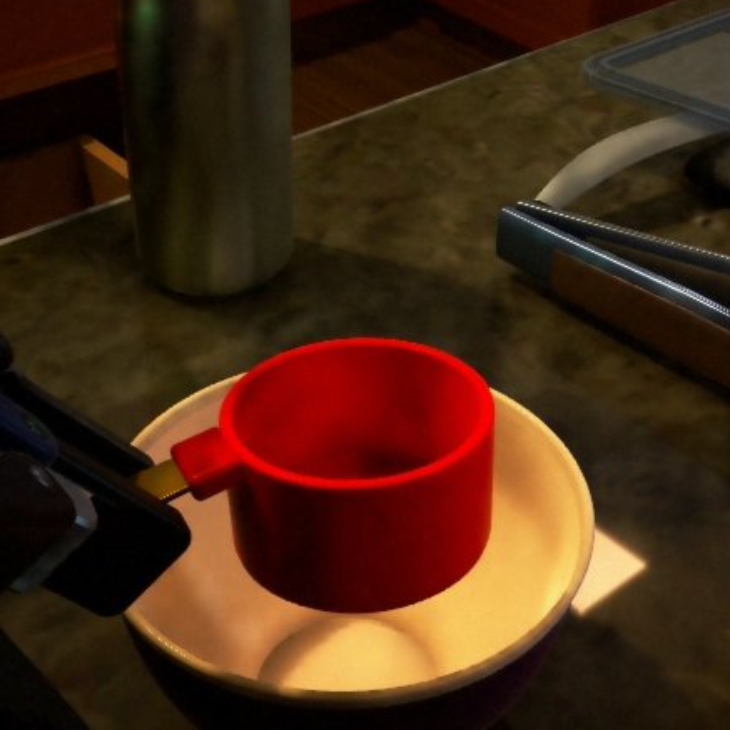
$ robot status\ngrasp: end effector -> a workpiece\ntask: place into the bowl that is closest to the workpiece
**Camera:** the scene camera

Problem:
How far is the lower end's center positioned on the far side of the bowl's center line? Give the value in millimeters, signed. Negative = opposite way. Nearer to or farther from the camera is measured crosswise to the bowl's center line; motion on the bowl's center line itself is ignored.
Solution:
-32.4
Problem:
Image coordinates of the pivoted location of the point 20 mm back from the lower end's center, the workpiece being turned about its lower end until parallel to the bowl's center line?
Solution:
x=365, y=462
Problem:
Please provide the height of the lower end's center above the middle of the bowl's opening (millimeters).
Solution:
20.8
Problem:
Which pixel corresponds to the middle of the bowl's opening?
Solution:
x=351, y=503
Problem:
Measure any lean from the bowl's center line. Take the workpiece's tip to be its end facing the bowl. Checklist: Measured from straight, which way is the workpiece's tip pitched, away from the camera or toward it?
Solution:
The tip is pitched 6° toward the camera.
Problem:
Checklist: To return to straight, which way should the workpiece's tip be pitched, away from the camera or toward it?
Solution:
The tip should be pitched 6° away from the camera.
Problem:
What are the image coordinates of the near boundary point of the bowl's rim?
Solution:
x=347, y=690
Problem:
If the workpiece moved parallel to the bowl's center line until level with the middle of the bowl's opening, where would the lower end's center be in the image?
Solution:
x=362, y=607
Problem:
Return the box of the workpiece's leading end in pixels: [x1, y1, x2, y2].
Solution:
[239, 466, 485, 619]
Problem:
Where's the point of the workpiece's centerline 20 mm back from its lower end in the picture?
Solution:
x=360, y=456
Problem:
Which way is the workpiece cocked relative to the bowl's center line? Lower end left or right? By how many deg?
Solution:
3° right
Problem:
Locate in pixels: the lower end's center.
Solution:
x=364, y=536
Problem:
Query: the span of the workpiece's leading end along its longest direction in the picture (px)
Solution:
246
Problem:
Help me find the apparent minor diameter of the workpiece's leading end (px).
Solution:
152
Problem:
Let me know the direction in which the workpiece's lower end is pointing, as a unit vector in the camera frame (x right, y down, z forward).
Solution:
[-0.02, 0.87, 0.50]
